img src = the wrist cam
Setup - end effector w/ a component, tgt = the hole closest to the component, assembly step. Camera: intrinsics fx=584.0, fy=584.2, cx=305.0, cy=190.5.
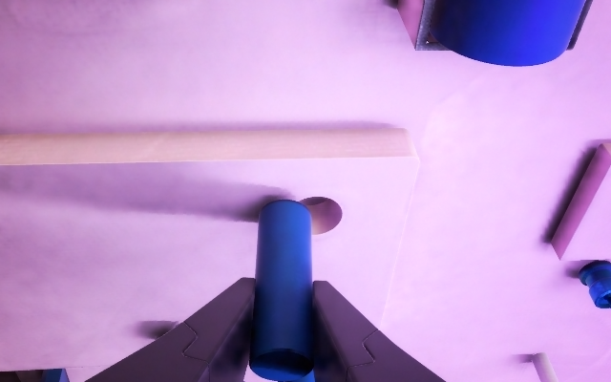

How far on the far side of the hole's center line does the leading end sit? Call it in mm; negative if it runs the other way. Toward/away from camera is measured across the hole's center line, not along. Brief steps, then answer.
Leading end at [285, 216], hole at [314, 216]
Gap along the axis ≈ 3.6 mm
Pushed straight in, it lands at [284, 208]
Its miss has a component of 12.1 px closer to the camera
Scale that way ≈ 2.25 px/mm
Offset = 12.1 / 2.25 = 5.4 mm
Answer: -5.4
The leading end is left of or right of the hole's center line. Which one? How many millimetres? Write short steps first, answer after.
Leading end at [285, 216], hole at [314, 216]
Gap along the axis ≈ 3.6 mm
Pushed straight in, it lands at [284, 208]
Its miss has a component of 29.2 px left
Scale that way ≈ 3.22 px/mm
Offset = 29.2 / 3.22 = 9.1 mm
Answer: 9.1 mm left
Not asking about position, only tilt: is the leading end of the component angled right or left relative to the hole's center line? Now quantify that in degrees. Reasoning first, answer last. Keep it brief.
Leading end at [285, 216]
30 mm back along its center line: [283, 299]
If it were straight, that would be at [292, 297]
The difference has a component of 9.3 px left
At about 3.76 px/mm, that's 9.3 / 3.76 = 2.5 mm
Its rear end leans asin(2.5 / 30) = 5° that way, so its leading end points right
Answer: 5° right
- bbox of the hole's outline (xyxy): [287, 196, 341, 235]
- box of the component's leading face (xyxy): [258, 198, 311, 233]
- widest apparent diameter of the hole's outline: 55 px
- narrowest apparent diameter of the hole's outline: 38 px
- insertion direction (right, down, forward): [-0.09, -0.69, 0.72]
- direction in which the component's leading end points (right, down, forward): [-0.01, -0.71, 0.71]
